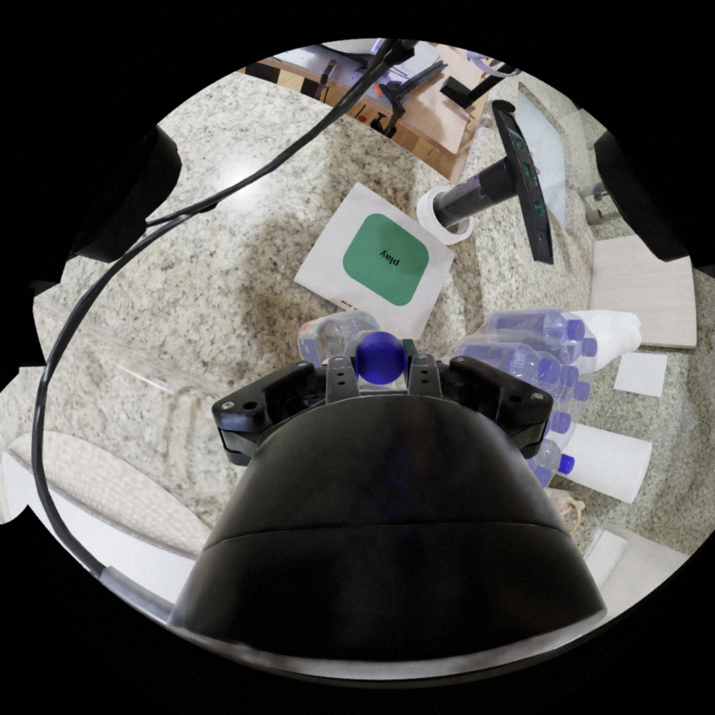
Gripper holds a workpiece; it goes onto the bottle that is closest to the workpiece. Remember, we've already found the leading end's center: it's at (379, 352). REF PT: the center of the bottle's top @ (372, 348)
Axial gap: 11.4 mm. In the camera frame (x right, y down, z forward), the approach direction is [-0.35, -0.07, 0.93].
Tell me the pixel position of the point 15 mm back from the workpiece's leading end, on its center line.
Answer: (380, 363)
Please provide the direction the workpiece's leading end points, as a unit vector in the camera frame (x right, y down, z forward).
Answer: [0.05, -0.49, 0.87]
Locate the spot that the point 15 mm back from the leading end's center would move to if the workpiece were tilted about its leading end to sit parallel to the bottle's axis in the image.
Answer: (390, 353)
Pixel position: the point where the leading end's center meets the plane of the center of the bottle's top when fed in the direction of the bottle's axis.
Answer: (373, 351)
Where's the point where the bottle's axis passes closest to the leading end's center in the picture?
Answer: (379, 348)
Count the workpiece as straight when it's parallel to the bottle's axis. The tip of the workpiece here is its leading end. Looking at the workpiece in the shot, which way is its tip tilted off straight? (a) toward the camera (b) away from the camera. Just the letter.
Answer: b
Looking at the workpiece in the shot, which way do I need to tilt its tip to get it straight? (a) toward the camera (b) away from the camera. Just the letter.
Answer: a
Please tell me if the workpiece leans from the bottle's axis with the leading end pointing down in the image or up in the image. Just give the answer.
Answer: up
